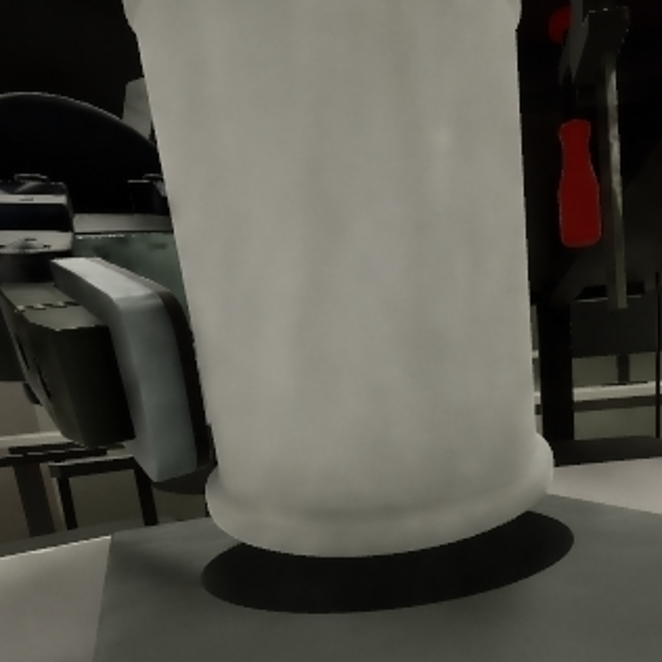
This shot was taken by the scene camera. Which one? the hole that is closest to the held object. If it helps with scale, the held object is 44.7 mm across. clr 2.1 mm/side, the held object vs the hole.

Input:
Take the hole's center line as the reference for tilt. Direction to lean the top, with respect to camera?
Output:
Away from the camera.
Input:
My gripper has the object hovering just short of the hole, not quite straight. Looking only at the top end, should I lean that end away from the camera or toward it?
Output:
Away from the camera.
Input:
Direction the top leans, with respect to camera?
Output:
Toward the camera.
